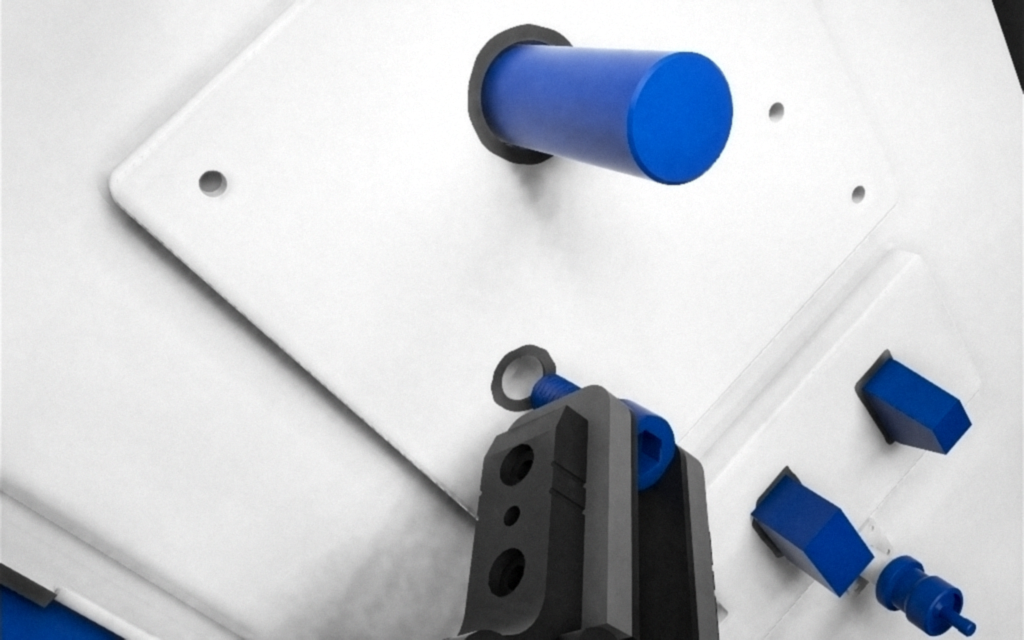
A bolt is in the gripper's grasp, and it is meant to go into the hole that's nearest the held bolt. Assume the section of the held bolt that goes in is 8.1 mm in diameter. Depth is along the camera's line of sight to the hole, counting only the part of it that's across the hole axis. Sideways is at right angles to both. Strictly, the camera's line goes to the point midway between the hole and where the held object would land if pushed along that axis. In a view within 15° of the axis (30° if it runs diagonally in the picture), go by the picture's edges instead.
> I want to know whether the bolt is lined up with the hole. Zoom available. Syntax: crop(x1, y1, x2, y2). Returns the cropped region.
crop(510, 340, 650, 480)
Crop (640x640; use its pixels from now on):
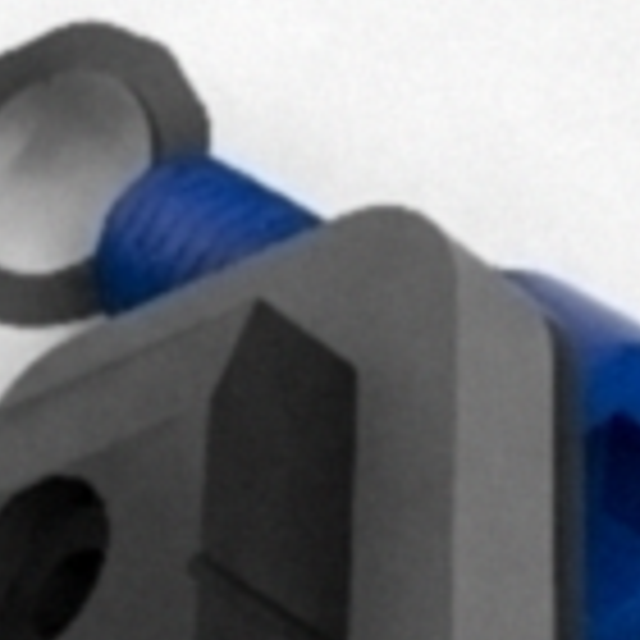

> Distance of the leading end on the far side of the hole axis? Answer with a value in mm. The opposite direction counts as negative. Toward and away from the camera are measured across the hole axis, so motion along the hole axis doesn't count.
5.9

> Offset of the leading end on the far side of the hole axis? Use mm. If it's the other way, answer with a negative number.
5.9

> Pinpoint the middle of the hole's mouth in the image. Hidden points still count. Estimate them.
[63, 177]

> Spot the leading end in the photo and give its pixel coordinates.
[179, 252]

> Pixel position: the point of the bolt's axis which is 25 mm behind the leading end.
[550, 484]

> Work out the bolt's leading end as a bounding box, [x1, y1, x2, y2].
[90, 154, 266, 350]

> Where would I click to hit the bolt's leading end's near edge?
[112, 201]

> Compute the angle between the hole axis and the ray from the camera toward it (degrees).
35°

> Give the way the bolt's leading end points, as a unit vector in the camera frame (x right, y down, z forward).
[-0.47, -0.24, 0.85]

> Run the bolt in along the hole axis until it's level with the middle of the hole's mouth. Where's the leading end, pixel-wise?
[165, 242]
